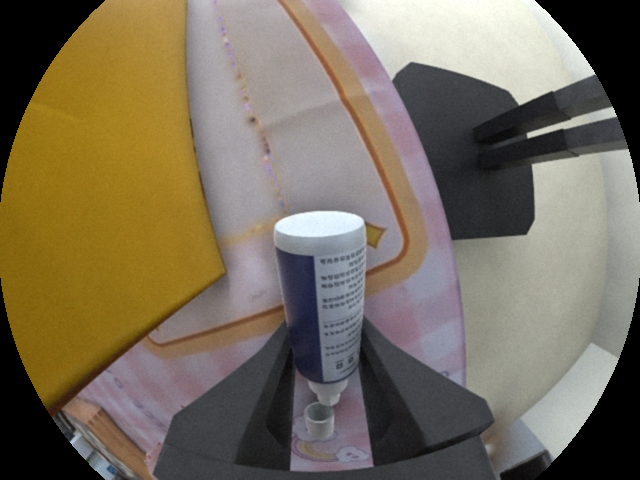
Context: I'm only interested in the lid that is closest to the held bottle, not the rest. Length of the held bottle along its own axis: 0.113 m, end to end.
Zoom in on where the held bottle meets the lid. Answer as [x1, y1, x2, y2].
[280, 290, 420, 430]
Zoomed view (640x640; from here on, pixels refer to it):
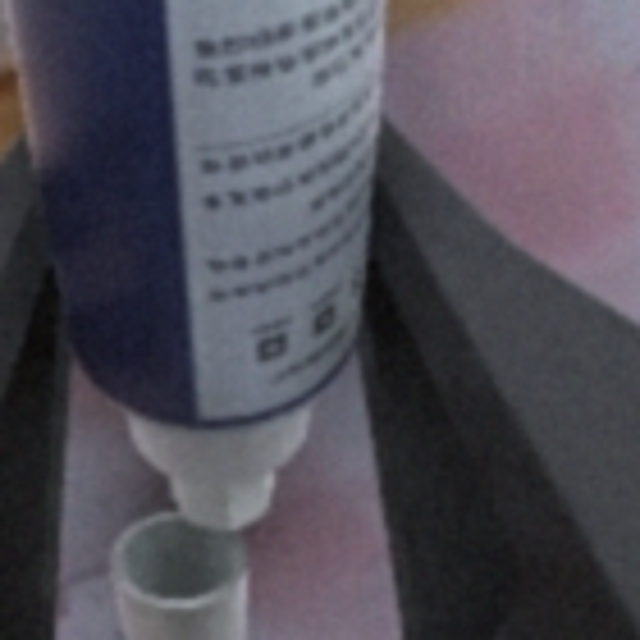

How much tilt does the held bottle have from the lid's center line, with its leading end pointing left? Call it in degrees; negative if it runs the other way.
-1

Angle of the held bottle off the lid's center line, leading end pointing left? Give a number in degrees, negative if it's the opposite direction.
-1

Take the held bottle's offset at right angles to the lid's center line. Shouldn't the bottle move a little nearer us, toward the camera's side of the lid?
Yes

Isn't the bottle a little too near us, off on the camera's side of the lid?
No

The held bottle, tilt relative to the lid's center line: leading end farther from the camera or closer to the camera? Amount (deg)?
14° farther

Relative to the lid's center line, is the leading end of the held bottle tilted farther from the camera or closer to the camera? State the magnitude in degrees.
14° farther
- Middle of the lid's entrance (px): (179,557)
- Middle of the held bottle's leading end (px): (223,490)
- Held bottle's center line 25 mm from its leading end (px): (218,397)
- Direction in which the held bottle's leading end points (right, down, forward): [0.05, 0.93, 0.36]
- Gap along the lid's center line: 0.5 cm
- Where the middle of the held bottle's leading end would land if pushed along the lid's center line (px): (224,510)
